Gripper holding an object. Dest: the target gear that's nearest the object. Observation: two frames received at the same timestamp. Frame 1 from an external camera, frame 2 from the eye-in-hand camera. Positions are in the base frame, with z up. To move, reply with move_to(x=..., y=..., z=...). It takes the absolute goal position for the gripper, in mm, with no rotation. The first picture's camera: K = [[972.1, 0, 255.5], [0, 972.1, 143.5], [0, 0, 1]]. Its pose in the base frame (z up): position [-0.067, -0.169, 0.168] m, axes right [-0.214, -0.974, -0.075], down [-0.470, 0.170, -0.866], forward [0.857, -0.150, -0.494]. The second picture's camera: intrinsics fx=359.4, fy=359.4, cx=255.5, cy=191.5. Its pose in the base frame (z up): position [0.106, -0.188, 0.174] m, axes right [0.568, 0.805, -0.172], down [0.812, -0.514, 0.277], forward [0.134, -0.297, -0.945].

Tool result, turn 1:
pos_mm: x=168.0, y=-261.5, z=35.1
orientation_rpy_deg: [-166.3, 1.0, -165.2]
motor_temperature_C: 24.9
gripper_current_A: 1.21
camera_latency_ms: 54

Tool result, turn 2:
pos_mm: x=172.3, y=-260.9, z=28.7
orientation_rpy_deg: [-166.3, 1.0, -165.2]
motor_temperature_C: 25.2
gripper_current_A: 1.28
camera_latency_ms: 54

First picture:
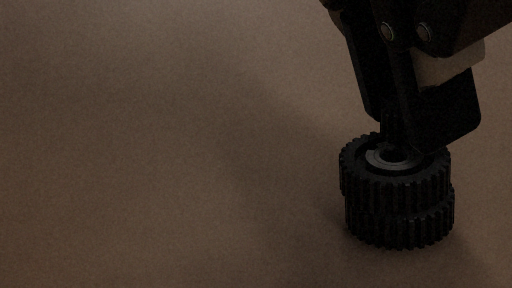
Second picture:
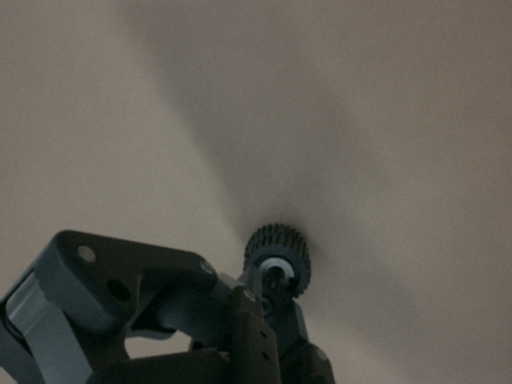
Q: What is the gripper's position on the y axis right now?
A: -260.9 mm
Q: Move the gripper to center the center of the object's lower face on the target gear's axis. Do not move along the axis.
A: move_to(x=166.8, y=-251.5, z=28.7)
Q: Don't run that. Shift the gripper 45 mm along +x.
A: move_to(x=217.3, y=-260.9, z=28.7)
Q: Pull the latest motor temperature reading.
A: 25.2 C
